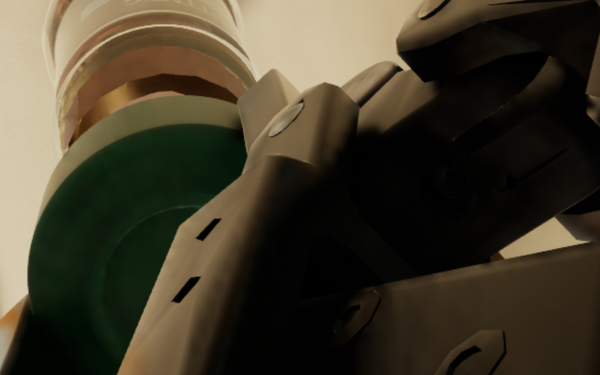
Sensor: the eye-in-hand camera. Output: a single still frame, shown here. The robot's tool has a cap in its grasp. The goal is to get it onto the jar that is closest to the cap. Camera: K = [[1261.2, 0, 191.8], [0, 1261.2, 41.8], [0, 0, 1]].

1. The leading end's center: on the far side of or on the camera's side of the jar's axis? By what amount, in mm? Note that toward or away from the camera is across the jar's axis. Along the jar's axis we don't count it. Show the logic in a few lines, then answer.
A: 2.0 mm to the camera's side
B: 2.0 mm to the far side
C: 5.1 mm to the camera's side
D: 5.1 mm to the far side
Leading end at (181, 231), jar at (167, 177)
Gap along the axis ≈ 33.0 mm
Pushed straight on, it lands at (165, 148)
Its miss has a component of 28.5 px towards the camera
Scale that way ≈ 5.6 px/mm
Offset = 28.5 / 5.6 = 5.1 mm
Answer: C
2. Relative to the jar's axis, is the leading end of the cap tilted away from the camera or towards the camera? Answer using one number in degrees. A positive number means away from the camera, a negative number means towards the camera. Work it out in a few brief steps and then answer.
If it were straight, the cap would be seen about 25° from end-on
It's seen about 23° from end-on
Its rear end leans 25 - 23 = 2° towards the camera, so its leading end points away from the camera
Answer: 2
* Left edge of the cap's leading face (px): (40, 257)
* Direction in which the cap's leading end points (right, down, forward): [-0.06, -0.24, 0.97]
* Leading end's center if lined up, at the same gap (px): (183, 264)
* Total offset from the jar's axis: 5.1 mm
